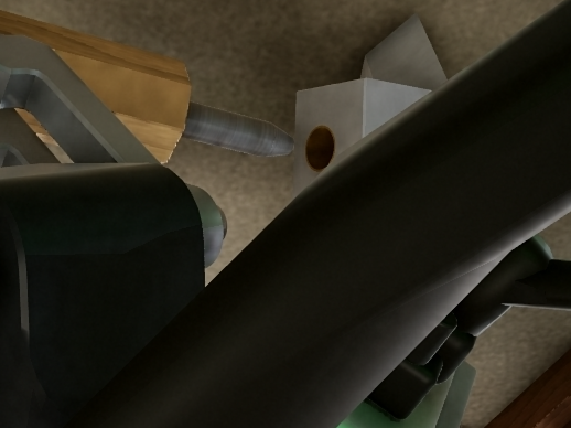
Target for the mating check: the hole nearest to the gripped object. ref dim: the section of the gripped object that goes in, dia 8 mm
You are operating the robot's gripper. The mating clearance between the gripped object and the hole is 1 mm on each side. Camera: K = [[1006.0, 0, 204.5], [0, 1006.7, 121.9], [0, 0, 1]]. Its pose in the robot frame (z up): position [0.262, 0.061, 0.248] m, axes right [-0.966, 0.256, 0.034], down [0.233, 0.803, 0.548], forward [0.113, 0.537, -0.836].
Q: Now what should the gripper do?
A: Tilt the gripped object's rear end 6 deg down in the image and 9 deg toward the camera, pivoting on its leading end. Shift the gripped object 6 mm away from the camera. Then guide it straight in.
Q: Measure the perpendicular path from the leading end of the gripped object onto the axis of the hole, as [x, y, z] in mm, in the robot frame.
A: [3.3, 1.2, -4.5]
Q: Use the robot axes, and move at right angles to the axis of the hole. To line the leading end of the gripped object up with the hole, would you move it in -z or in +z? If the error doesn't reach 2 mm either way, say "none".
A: -z
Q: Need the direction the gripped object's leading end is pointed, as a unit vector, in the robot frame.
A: [-0.76, 0.62, -0.17]
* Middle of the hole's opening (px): (320, 148)
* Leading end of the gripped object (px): (290, 145)
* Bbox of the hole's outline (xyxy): [306, 127, 333, 169]
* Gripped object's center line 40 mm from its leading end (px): (125, 103)
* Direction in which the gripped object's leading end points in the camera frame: [0.89, 0.23, 0.39]
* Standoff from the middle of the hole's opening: 13 mm
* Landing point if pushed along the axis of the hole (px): (335, 152)
